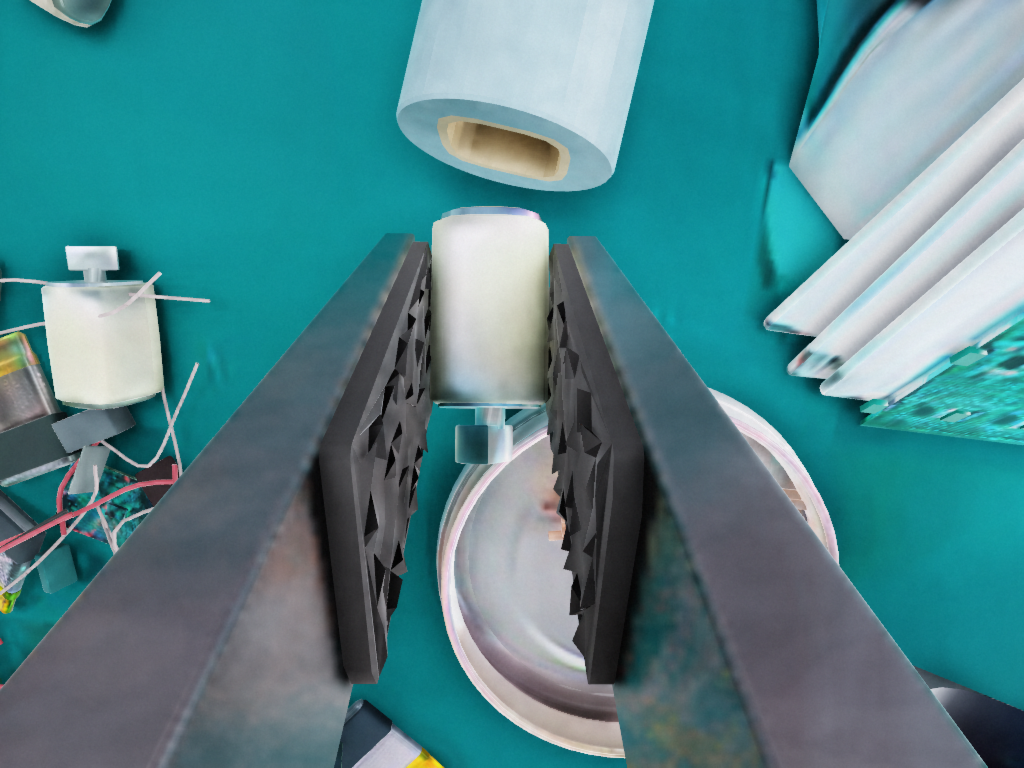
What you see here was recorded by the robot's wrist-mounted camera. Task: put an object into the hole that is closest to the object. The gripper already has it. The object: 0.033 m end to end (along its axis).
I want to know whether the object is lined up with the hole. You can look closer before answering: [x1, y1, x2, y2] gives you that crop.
[170, 0, 710, 540]
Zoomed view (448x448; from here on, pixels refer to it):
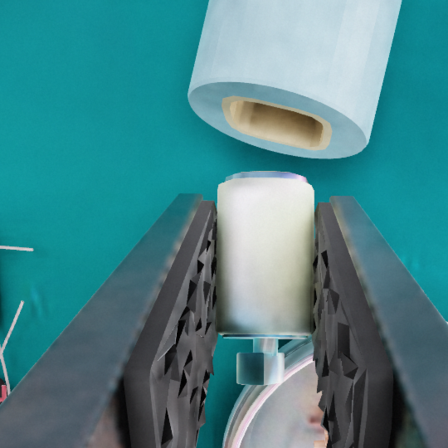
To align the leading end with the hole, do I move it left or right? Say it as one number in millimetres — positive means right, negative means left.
-0.3
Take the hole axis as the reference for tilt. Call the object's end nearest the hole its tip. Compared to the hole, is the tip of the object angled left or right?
Left.
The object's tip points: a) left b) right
a
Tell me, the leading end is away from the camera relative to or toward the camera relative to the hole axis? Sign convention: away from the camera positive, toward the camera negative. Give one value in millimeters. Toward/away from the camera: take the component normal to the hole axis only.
-7.6
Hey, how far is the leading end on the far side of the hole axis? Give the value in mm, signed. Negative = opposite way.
-7.6
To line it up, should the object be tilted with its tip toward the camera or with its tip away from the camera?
Tilt it 5.5° with its tip toward the camera.
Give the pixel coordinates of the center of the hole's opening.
(277, 125)
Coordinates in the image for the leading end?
(266, 183)
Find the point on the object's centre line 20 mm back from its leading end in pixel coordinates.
(265, 304)
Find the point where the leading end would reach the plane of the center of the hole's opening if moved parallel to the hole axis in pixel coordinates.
(283, 111)
